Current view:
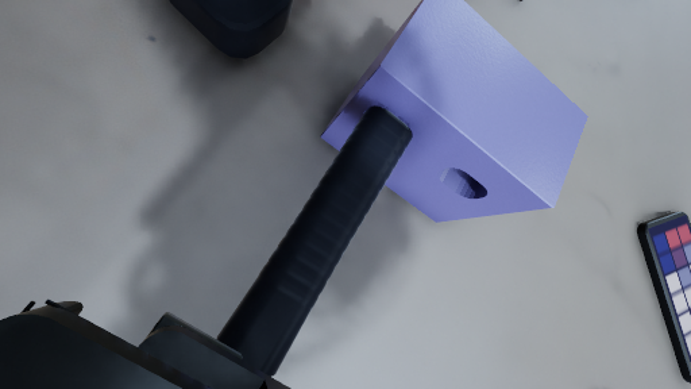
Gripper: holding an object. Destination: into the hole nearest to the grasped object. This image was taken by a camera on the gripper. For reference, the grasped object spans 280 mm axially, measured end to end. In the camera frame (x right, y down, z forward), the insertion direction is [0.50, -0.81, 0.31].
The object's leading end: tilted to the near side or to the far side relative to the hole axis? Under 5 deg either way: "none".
none

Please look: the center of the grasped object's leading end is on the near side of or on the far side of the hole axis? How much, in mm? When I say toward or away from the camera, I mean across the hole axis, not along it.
near side, 3.5 mm

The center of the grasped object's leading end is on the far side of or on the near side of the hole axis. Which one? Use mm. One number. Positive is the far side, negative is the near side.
-3.5
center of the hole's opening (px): x=387, y=125
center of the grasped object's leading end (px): x=389, y=123
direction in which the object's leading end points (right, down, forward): [0.50, -0.80, 0.33]

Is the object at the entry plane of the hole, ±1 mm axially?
yes
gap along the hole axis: 0.6 mm
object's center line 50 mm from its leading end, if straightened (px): x=343, y=198
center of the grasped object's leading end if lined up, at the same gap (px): x=386, y=126
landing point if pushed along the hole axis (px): x=389, y=123
